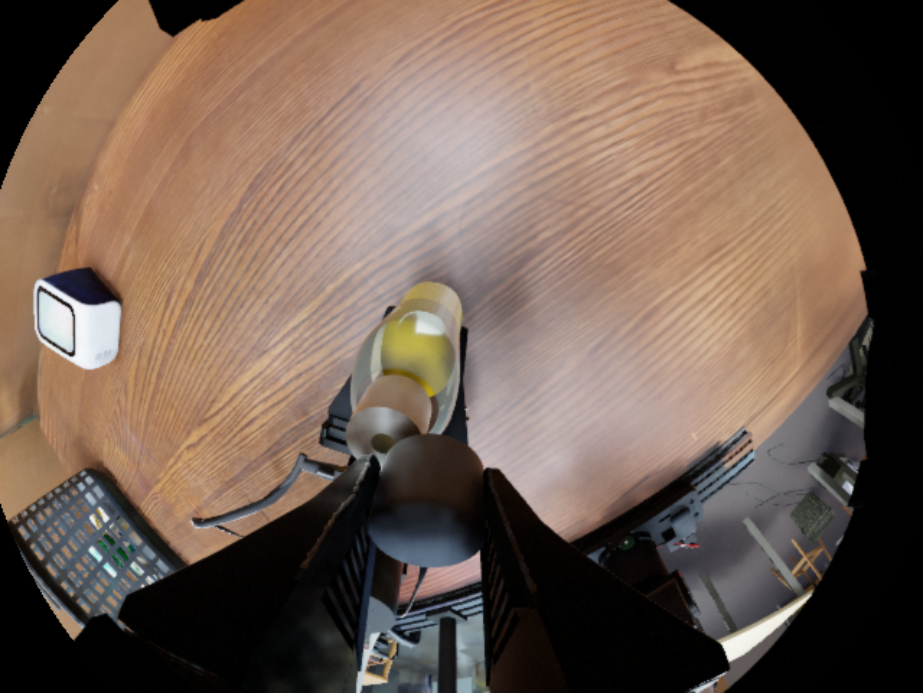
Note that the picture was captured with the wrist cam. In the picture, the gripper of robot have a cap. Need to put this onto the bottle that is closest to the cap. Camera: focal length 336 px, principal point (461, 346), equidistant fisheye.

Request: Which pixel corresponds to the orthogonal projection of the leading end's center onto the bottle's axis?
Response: (380, 451)
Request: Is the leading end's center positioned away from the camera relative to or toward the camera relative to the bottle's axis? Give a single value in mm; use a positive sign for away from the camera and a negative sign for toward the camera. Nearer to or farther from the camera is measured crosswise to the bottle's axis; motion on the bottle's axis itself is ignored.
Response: 4
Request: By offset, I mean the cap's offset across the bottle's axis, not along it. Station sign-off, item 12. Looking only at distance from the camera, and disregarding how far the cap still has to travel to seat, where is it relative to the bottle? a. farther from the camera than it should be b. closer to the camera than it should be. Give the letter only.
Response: a
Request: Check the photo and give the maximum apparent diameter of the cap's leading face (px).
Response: 101 px
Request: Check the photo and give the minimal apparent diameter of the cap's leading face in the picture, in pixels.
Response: 73 px
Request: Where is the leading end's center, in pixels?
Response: (433, 474)
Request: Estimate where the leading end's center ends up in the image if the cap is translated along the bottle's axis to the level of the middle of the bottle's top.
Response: (434, 465)
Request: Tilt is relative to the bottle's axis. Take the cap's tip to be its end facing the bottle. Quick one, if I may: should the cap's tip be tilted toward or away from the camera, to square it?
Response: Away
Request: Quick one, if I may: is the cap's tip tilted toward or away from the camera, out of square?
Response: Toward
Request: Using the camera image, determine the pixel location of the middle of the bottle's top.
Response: (383, 443)
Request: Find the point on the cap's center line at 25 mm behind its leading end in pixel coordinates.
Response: (426, 535)
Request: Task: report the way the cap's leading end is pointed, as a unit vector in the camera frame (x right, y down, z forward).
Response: [0.01, -0.35, 0.94]
